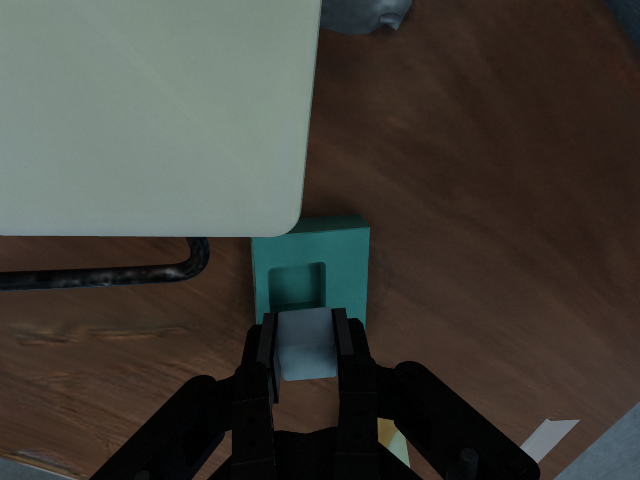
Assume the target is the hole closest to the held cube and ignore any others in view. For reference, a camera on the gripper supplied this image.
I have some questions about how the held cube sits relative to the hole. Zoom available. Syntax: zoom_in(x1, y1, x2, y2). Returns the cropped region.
zoom_in(210, 240, 370, 400)
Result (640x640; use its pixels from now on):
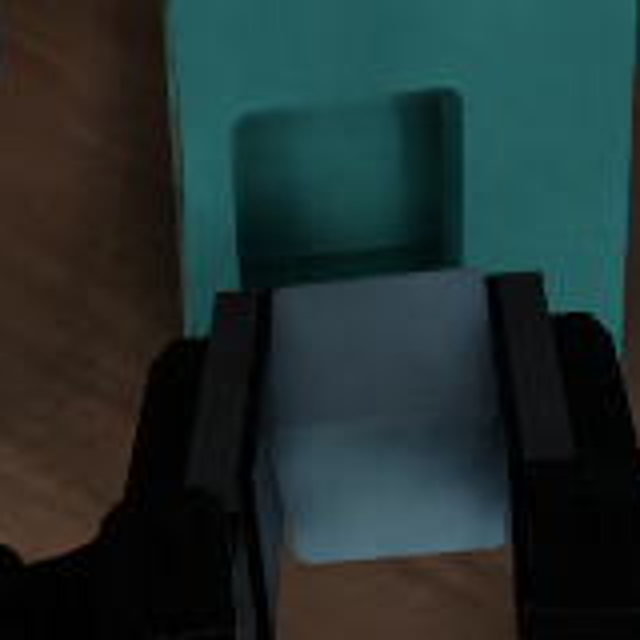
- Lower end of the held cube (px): x=383, y=341
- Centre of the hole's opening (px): x=350, y=204
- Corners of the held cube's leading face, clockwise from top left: x=265, y=276, x=484, y=259, x=494, y=403, x=291, y=418
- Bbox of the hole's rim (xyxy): [229, 86, 463, 318]
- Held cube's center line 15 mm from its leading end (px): x=386, y=446
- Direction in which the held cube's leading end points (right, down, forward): [-0.05, -0.64, 0.76]
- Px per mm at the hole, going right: 7.7
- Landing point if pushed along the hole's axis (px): x=346, y=224
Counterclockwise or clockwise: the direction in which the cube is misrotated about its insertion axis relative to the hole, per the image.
counterclockwise
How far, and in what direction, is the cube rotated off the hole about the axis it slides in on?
5 degrees counterclockwise
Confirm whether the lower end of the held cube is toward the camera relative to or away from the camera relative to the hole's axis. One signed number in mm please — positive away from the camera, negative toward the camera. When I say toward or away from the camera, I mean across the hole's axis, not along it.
3
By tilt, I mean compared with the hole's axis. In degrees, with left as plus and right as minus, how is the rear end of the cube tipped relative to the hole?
+12°
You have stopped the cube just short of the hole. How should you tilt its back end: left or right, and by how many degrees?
Right, 12°
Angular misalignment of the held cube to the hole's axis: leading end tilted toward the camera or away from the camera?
Toward
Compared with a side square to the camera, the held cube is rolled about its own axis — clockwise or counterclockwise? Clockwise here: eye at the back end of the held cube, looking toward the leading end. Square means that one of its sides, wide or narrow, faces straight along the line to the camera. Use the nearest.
Counterclockwise
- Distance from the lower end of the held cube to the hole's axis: 3 mm
